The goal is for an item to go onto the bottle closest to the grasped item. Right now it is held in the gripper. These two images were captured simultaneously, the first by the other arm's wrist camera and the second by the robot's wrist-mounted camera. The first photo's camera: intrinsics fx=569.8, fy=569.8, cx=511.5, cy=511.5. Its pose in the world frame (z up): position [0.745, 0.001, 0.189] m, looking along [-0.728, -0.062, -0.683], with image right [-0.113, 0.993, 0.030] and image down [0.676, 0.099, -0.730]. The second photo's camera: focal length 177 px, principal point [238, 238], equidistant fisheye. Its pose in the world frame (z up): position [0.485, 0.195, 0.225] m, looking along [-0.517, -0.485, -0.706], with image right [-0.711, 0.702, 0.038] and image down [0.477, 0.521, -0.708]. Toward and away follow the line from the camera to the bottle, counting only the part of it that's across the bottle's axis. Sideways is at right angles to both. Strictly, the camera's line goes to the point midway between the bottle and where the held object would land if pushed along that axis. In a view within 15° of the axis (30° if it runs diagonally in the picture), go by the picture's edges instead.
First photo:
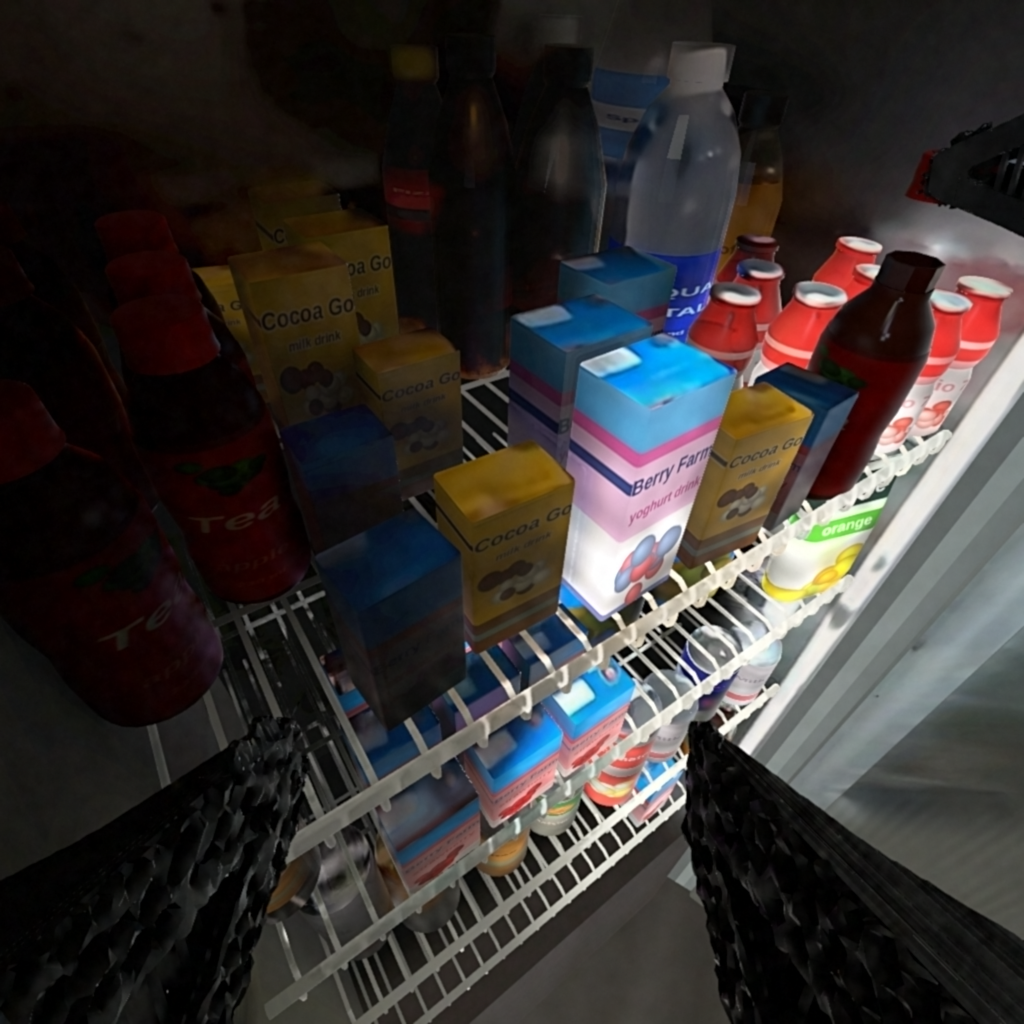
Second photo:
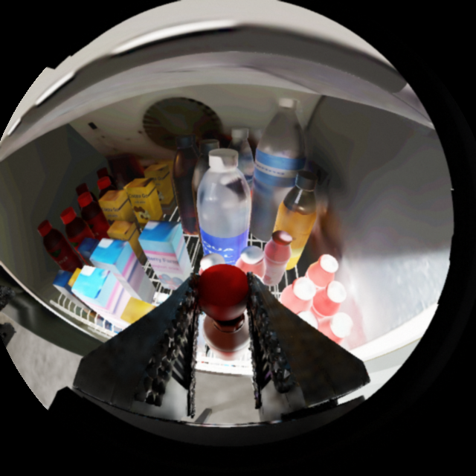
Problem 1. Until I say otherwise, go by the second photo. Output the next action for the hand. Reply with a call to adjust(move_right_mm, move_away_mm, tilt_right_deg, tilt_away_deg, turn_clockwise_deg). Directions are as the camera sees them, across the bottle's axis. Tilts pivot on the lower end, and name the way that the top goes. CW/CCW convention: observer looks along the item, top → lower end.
adjust(2.2, 0.2, -1, -4, 0)
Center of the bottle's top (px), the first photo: [915, 259]
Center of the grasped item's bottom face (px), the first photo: [944, 197]
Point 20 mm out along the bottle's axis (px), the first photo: [938, 212]
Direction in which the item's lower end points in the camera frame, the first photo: [0.01, 0.77, 0.64]
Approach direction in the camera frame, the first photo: [-0.03, 0.73, 0.68]
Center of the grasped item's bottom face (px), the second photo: [223, 297]
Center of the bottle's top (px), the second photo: [227, 312]
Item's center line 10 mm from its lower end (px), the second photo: [223, 288]
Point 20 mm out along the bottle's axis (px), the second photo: [227, 301]
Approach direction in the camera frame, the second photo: [-0.04, 0.71, 0.71]
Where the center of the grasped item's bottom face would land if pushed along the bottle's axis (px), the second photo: [224, 312]
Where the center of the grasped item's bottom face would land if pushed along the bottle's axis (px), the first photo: [913, 260]
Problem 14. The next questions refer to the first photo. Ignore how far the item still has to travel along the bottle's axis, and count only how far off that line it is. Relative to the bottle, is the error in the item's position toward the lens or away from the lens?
Toward the lens
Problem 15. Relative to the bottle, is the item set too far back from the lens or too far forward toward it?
Too far forward toward the lens, 2.2 mm.
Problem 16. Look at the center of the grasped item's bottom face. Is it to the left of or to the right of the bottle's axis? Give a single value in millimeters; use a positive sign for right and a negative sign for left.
-0.3
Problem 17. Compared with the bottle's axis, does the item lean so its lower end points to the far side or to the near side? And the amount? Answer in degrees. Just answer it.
Near side, 1 degree
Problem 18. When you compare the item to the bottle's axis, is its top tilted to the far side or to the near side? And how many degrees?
Far side, 1 degree
